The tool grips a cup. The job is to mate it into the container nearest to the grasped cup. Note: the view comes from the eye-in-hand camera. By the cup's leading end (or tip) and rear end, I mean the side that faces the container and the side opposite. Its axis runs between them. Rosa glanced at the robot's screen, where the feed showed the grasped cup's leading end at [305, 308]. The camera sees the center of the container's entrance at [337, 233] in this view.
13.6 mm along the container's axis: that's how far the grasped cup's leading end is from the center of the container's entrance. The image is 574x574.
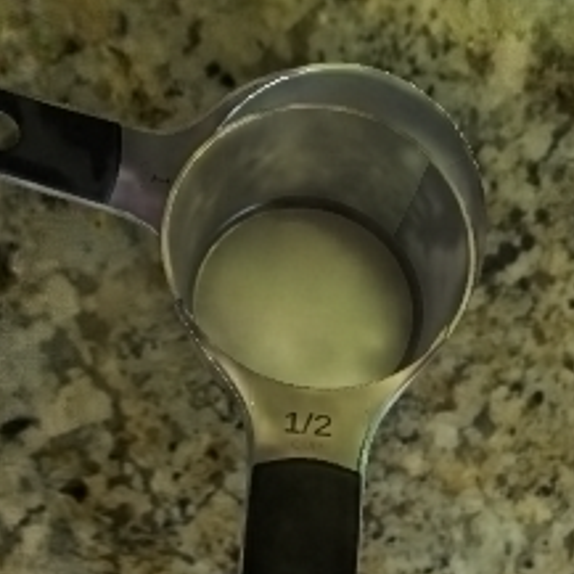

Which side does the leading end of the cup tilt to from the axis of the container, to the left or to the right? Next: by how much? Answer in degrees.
0°

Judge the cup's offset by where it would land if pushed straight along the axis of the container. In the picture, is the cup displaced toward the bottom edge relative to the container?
Yes

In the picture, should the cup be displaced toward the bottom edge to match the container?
No

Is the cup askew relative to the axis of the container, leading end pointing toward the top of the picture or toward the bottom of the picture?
Down
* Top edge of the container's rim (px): [339, 67]
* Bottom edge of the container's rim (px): [336, 383]
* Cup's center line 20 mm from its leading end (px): [313, 273]
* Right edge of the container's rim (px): [482, 234]
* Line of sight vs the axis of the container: 9°
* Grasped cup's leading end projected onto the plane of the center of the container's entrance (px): [300, 307]
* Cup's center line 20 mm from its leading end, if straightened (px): [314, 309]
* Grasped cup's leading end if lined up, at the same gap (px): [345, 229]
